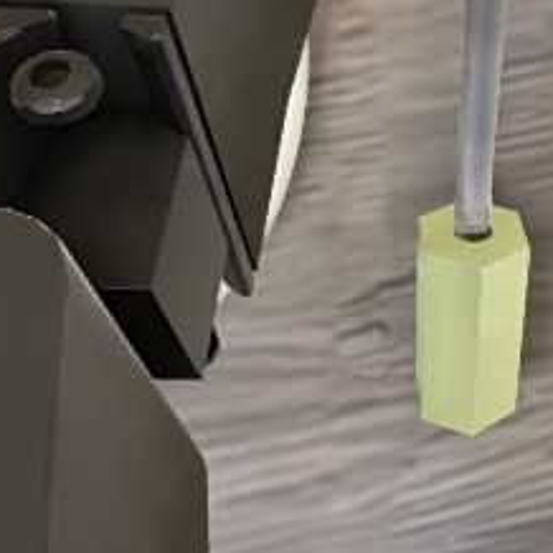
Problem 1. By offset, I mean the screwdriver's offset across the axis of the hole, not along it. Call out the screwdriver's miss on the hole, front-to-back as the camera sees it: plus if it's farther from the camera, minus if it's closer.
-1.6 mm
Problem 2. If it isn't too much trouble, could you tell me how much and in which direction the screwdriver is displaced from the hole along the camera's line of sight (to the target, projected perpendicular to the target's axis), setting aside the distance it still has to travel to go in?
1.6 mm toward the camera
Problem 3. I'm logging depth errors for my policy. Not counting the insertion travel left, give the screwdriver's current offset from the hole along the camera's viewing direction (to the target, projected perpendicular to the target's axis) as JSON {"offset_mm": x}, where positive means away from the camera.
{"offset_mm": -1.6}
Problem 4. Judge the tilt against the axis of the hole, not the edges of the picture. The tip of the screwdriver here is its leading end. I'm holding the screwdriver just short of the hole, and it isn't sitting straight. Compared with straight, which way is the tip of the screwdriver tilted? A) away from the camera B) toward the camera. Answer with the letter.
A
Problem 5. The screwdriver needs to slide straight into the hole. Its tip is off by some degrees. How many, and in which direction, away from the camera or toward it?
19 degrees, away from the camera.
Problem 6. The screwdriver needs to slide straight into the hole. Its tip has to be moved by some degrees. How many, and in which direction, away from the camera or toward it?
19 degrees, toward the camera.
